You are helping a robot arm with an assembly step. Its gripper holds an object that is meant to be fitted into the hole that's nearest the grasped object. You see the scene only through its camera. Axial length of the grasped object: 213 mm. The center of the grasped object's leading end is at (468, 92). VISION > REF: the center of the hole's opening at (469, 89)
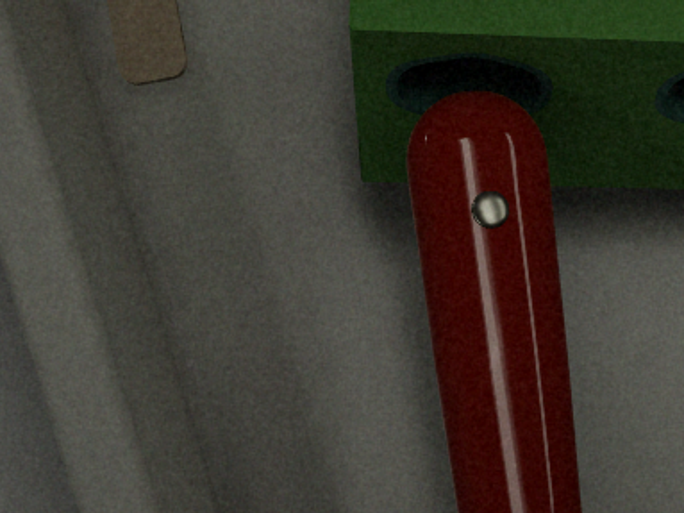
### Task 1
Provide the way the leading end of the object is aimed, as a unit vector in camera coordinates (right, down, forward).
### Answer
[-0.12, -0.99, 0.00]
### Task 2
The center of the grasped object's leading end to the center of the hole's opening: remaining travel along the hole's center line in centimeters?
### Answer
0.33 cm
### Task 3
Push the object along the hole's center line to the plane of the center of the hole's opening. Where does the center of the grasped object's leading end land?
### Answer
(468, 71)
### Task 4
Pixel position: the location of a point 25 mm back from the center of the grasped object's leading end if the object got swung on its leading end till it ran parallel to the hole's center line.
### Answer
(472, 259)
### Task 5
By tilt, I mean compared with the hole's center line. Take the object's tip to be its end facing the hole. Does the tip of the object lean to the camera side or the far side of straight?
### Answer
It leans to the camera side, by 20°.
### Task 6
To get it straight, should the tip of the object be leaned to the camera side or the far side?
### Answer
Lean it 20° to the far side.
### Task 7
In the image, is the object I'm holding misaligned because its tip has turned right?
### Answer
No
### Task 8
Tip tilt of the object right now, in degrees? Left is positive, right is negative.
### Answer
+6°
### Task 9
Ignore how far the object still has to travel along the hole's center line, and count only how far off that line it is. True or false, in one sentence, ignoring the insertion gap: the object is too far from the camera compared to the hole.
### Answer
False, it is not too far from the camera.
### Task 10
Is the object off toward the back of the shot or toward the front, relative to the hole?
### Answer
Toward the front
